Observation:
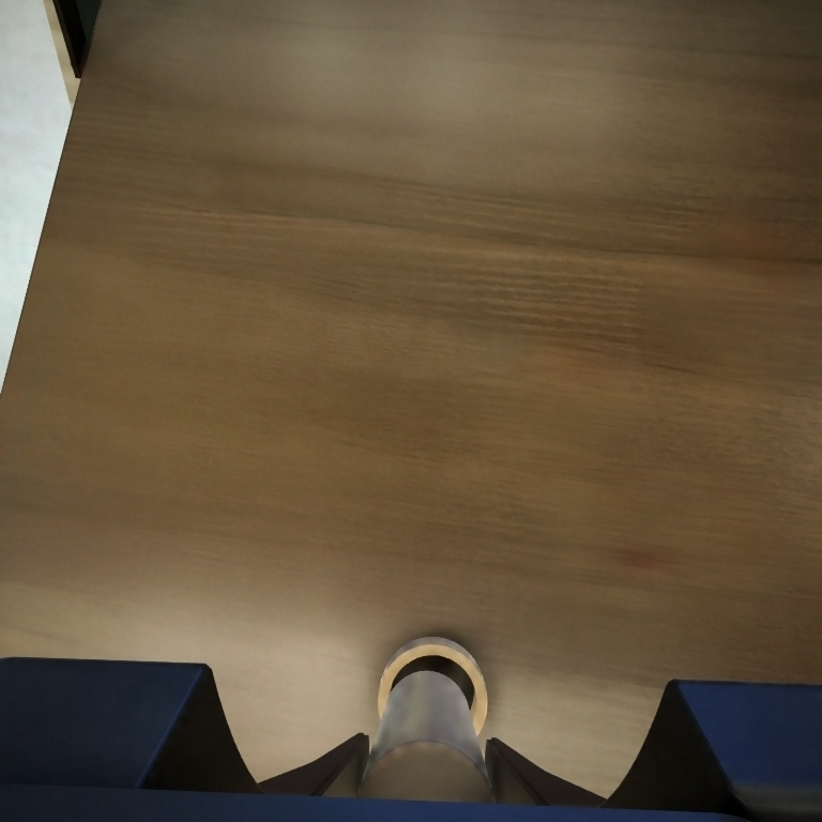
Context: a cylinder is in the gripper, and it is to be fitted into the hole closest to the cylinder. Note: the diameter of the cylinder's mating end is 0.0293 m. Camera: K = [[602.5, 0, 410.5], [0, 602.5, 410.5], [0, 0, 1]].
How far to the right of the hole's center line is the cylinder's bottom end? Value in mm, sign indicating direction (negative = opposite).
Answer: -2.1
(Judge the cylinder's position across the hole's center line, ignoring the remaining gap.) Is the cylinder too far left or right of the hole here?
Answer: left
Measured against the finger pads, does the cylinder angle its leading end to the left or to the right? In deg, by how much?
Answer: 0°
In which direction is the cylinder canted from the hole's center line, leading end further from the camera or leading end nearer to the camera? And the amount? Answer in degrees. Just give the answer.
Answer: further, 5°
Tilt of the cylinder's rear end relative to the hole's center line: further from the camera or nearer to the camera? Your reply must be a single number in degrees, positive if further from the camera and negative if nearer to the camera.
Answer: -5
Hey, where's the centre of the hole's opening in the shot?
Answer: (432, 701)
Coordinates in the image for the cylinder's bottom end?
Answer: (427, 715)
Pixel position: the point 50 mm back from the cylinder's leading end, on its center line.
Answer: (427, 761)
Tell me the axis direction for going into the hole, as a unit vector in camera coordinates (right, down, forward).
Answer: [0.03, 0.17, 0.99]
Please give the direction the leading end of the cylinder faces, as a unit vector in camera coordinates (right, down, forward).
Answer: [0.03, 0.25, 0.97]
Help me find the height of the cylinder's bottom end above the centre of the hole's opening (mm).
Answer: 14.7 mm
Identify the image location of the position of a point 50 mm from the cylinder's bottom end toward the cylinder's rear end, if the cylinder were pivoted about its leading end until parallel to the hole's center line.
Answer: (427, 778)
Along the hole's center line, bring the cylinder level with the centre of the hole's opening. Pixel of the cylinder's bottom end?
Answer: (427, 702)
